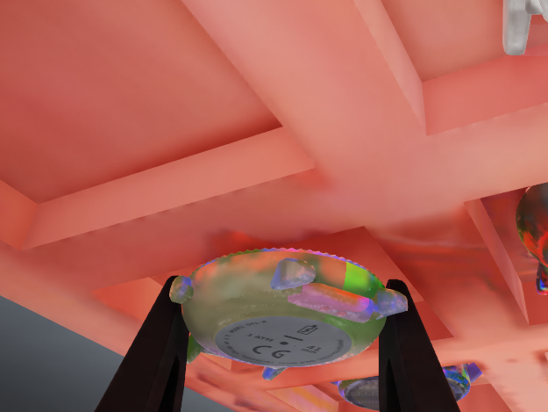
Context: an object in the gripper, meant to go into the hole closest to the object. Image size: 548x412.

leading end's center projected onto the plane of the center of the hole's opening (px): [286, 279]
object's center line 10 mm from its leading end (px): [283, 338]
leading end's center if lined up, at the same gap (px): [282, 326]
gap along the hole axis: 3.0 mm
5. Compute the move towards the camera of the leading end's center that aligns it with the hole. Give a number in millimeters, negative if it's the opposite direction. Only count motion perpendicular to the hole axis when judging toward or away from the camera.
-18.6
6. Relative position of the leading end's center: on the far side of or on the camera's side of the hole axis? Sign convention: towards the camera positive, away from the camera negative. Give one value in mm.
18.6
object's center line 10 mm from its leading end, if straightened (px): [283, 338]
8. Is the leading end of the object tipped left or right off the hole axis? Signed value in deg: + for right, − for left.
-1
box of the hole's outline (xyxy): [88, 224, 455, 371]
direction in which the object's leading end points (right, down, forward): [0.00, -0.80, 0.61]
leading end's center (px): [286, 292]
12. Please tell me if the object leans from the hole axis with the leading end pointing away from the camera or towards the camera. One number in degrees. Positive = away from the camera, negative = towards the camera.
0
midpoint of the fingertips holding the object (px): [286, 289]
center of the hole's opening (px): [283, 315]
